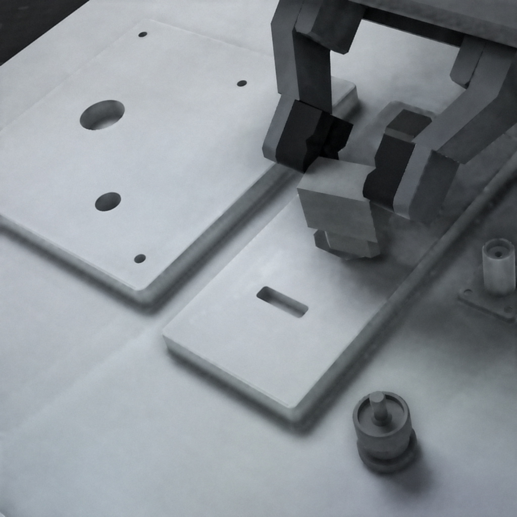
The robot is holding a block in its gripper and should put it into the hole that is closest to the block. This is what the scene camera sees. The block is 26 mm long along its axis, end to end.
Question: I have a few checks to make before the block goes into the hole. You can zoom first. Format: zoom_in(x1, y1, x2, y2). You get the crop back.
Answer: zoom_in(270, 140, 440, 310)
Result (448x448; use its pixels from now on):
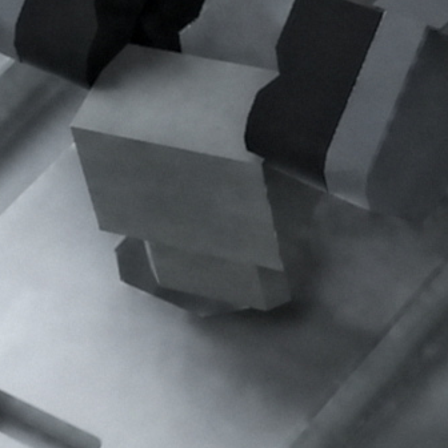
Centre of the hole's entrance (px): (188, 268)
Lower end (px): (227, 270)
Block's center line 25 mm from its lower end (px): (190, 110)
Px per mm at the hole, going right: 9.1
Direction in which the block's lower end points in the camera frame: [0.23, 0.63, 0.74]
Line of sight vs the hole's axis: 45 deg

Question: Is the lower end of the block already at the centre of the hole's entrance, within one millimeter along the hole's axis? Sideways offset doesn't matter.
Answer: No
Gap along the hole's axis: 4.4 mm
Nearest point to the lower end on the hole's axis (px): (182, 241)
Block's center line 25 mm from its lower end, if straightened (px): (193, 100)
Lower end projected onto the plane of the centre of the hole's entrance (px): (232, 298)

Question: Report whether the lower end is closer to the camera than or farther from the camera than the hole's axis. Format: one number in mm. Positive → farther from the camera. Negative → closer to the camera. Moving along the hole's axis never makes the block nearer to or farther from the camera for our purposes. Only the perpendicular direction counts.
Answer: -5.9

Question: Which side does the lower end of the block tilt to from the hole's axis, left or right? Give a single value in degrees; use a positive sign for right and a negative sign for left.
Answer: 1

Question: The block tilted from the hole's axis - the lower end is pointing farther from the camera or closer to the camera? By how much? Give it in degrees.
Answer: Farther, 3 deg

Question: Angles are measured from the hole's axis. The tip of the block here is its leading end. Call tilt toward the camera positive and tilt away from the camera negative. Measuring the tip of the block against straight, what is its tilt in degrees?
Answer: -3°
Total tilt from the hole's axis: 3 deg
